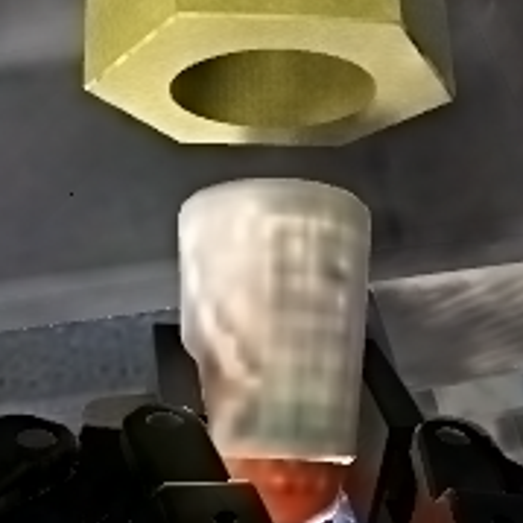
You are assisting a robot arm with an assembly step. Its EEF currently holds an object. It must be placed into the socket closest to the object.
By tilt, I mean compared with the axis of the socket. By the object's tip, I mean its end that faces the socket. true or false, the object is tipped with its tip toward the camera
false
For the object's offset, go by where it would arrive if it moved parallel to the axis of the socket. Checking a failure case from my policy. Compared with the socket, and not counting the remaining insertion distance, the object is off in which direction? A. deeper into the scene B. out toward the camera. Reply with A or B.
A
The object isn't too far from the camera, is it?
Yes, it is.
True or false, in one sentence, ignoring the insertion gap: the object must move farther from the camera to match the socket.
False, it must not move farther from the camera.
